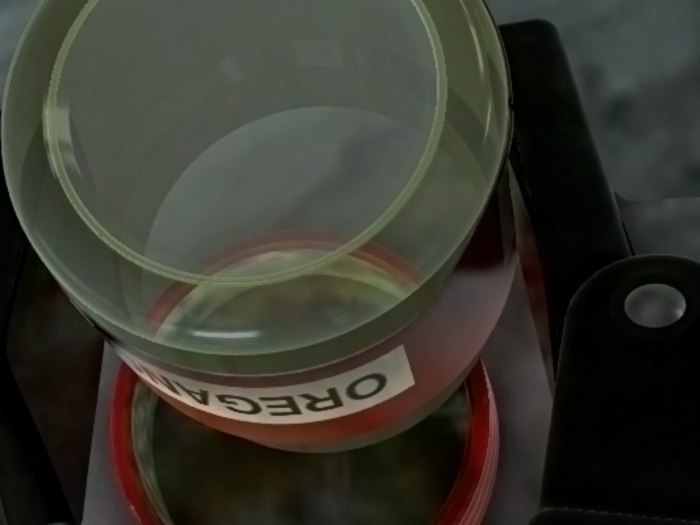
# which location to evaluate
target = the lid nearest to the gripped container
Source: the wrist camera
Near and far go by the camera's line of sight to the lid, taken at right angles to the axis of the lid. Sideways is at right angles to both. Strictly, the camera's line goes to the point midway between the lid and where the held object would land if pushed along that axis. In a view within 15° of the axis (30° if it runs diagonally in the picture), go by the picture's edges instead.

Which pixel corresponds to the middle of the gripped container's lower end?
[316, 270]

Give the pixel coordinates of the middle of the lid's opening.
[293, 408]

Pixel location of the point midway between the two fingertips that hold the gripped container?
[278, 130]

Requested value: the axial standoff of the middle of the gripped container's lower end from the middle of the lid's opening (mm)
9.9

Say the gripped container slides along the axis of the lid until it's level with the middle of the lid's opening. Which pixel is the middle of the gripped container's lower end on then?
[330, 298]

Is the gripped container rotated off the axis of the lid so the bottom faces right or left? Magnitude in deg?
1° left

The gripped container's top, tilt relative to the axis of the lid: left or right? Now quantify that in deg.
1° right

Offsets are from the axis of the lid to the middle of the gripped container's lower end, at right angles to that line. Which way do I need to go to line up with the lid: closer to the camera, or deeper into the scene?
Closer to the camera.

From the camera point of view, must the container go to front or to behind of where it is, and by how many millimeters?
To front, 9.0 mm

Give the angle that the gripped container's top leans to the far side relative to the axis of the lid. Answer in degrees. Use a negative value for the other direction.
-1

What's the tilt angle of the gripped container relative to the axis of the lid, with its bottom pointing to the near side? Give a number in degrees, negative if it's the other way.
-1
